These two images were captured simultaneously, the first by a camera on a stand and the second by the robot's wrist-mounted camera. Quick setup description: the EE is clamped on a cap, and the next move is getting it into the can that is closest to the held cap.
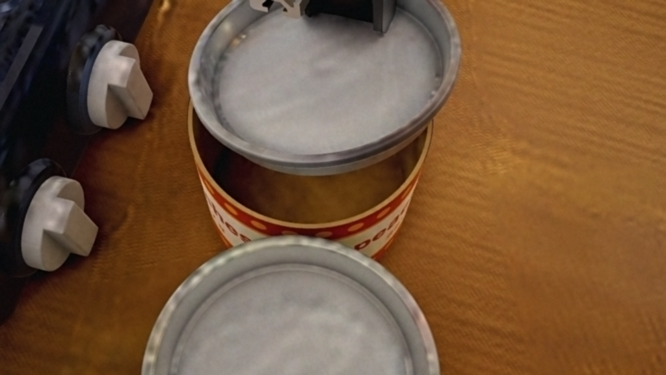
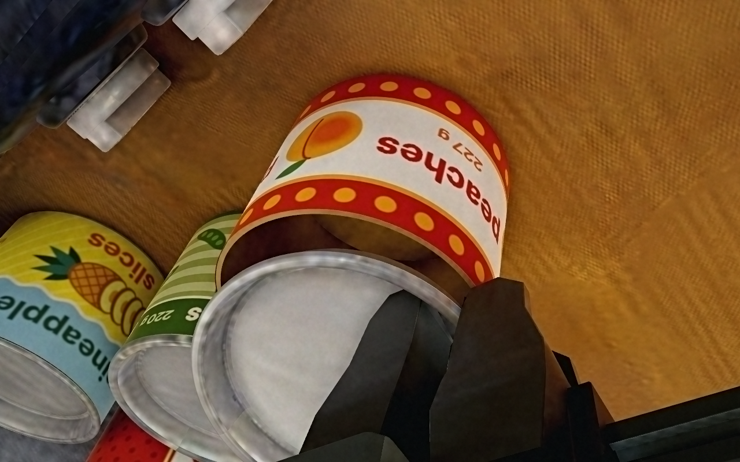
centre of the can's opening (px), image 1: x=310, y=114
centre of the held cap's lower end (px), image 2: x=352, y=371
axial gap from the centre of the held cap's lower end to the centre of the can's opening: 14 mm

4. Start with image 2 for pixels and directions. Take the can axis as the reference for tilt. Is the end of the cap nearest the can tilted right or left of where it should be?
right
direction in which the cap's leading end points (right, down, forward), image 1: [0.13, 0.58, 0.80]
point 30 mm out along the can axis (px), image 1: x=311, y=53
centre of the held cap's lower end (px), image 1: x=327, y=80
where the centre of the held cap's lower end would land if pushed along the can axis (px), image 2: x=368, y=321

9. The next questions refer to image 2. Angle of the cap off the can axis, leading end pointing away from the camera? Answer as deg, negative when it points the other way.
16

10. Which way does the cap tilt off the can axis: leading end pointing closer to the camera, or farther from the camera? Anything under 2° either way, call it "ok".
farther
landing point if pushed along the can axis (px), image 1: x=325, y=107
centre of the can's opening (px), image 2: x=349, y=316

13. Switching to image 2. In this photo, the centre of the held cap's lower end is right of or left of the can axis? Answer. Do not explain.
right

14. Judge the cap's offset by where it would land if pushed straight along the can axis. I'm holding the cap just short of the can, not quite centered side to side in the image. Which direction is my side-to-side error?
Rightward.
